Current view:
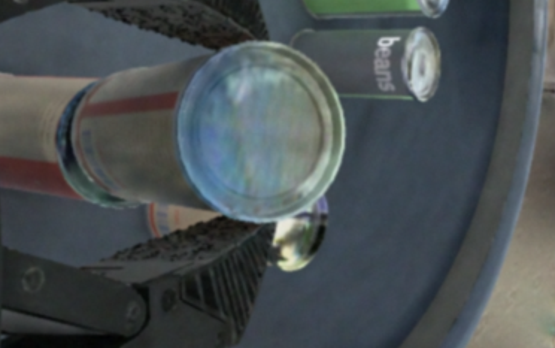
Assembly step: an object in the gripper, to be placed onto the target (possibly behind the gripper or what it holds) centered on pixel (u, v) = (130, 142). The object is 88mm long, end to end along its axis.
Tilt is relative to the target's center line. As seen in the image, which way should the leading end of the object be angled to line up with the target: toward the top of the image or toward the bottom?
top
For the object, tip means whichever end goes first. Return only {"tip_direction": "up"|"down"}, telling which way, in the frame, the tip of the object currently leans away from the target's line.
{"tip_direction": "down"}
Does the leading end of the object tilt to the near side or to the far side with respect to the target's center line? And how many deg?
Far side, 18°
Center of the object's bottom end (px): (149, 135)
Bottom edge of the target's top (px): (123, 209)
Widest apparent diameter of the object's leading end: 146 px
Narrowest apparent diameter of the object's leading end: 134 px
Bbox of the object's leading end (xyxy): [71, 68, 215, 202]
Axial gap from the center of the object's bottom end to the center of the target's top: 9.9 mm
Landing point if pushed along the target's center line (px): (132, 133)
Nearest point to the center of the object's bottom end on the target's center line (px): (148, 144)
